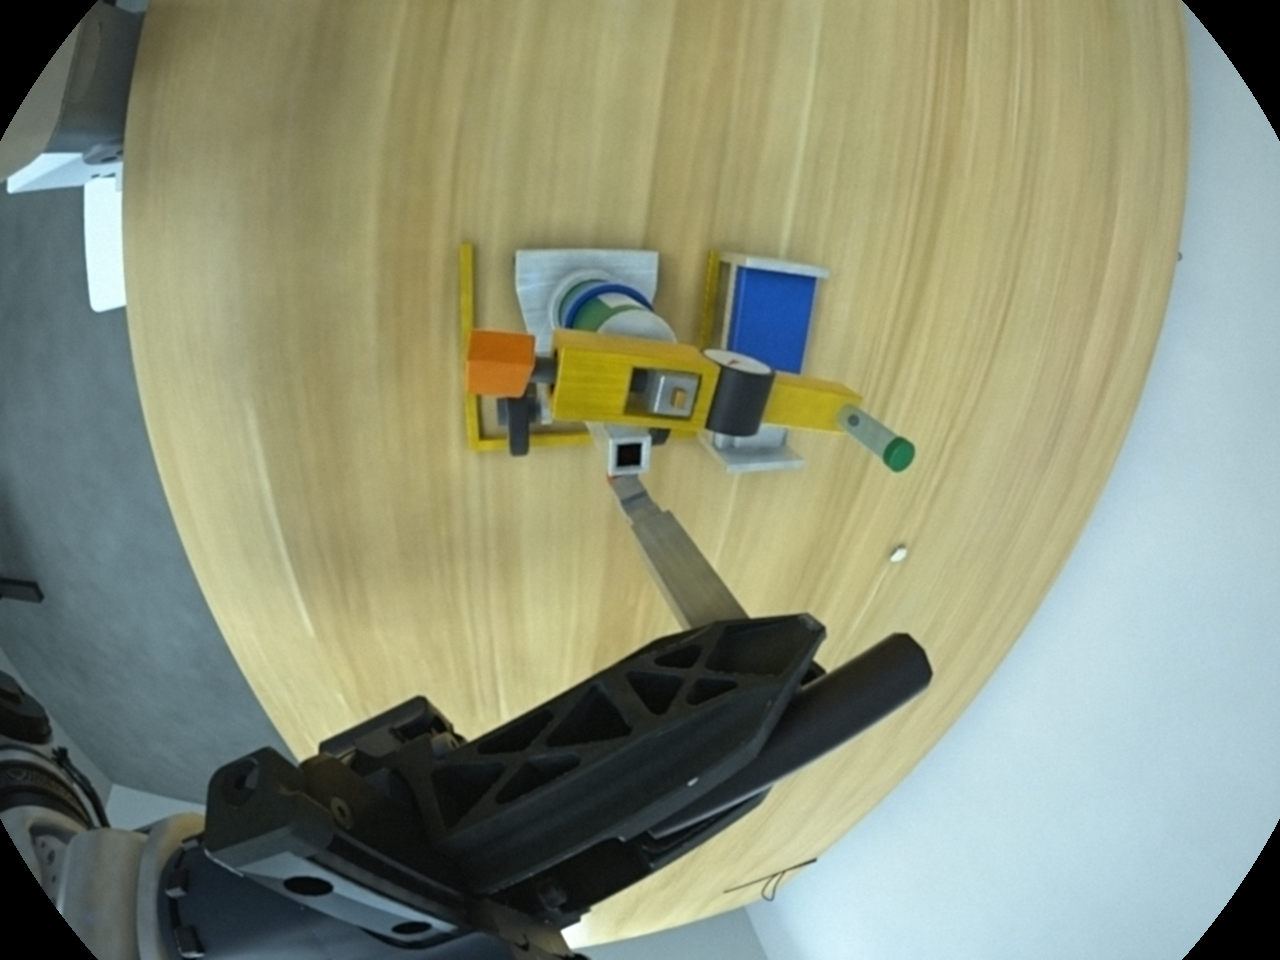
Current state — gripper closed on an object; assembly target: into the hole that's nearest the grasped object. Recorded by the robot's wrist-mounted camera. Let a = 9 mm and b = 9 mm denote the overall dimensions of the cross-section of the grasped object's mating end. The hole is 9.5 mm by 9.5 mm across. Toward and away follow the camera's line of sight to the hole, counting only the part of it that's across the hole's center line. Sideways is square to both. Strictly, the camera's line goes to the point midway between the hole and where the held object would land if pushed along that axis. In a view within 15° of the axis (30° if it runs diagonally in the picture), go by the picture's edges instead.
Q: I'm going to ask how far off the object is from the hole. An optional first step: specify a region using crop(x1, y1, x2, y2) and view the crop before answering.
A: crop(570, 400, 710, 540)
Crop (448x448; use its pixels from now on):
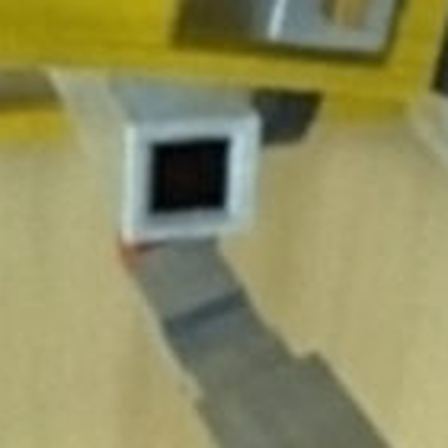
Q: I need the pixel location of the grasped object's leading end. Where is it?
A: [168, 270]
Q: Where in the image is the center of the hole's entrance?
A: [192, 180]
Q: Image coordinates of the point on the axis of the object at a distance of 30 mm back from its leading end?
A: [268, 424]
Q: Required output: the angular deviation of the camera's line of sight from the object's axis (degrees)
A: 33°
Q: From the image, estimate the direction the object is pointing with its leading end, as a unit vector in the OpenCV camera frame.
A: [-0.32, -0.45, 0.83]
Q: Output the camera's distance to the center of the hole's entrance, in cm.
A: 18.0 cm
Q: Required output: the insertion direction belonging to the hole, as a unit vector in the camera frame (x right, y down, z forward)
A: [-0.27, -0.49, 0.83]
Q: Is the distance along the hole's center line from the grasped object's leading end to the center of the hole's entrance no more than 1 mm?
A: No
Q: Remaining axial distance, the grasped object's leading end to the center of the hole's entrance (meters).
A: 0.0156 m
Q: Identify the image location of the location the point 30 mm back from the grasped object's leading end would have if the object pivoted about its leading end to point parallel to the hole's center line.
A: [250, 438]
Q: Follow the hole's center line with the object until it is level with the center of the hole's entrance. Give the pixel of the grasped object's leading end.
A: [134, 201]
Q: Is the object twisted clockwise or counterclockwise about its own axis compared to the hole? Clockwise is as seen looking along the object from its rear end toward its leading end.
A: Counterclockwise
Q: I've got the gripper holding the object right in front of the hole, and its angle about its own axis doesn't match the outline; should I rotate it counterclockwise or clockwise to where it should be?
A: Rotate it 17° clockwise.
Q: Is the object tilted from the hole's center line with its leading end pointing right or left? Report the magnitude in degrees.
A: Left, 4°
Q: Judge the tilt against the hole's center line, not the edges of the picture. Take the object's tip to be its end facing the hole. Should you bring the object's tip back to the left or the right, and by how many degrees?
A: The right, 4°
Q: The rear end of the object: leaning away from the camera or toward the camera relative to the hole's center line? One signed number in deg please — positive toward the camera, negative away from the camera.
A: +1
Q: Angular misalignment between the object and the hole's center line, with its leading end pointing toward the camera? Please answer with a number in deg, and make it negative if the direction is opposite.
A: -1
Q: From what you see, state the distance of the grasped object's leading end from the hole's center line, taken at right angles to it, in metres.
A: 0.0070 m
